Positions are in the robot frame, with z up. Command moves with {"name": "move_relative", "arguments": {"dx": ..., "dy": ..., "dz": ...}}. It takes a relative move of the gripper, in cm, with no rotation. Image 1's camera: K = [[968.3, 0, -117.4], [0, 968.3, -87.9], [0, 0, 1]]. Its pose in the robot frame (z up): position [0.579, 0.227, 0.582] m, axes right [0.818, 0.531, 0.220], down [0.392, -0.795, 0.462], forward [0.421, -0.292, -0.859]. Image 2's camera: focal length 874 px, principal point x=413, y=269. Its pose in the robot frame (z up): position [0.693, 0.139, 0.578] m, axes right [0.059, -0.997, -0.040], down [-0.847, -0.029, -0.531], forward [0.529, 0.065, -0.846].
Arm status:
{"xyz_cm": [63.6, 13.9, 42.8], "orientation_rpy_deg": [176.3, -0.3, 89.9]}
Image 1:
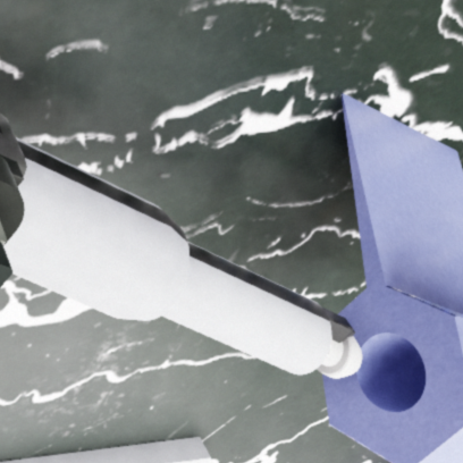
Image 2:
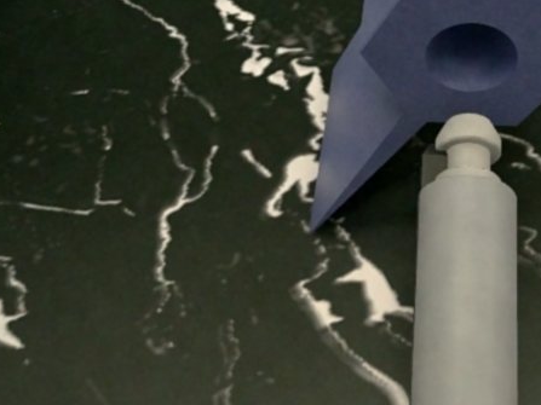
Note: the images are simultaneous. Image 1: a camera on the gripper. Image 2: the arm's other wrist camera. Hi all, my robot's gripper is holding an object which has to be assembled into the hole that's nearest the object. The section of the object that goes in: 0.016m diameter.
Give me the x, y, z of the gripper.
[63.6, 13.9, 42.8]
